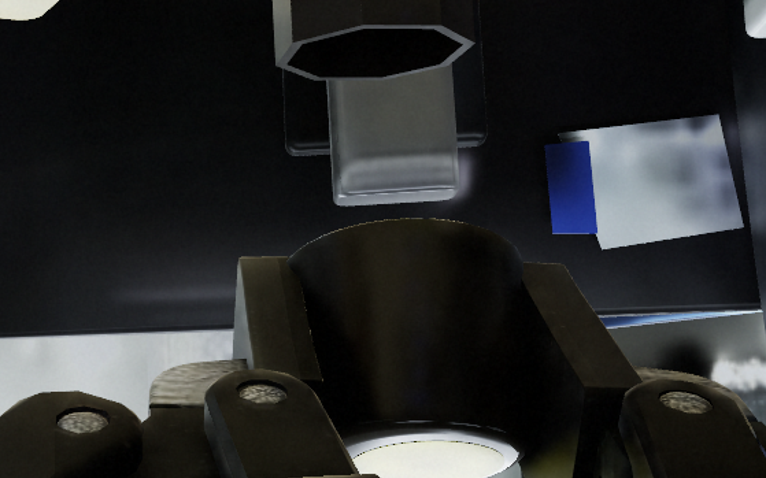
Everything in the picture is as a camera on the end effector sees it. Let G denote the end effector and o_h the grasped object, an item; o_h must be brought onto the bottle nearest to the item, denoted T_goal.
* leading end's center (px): [399, 273]
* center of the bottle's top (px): [373, 54]
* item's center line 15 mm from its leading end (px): [406, 377]
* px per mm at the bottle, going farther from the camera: 2.1
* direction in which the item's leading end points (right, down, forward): [0.02, -0.91, 0.42]
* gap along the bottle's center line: 29.2 mm
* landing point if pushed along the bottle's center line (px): [387, 61]
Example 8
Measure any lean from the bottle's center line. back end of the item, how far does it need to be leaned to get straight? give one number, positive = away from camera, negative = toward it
+19°
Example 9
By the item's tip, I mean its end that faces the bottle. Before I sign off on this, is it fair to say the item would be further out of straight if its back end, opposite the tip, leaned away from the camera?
No
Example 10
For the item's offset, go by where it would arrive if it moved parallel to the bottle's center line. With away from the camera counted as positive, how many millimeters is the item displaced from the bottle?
4.0 mm
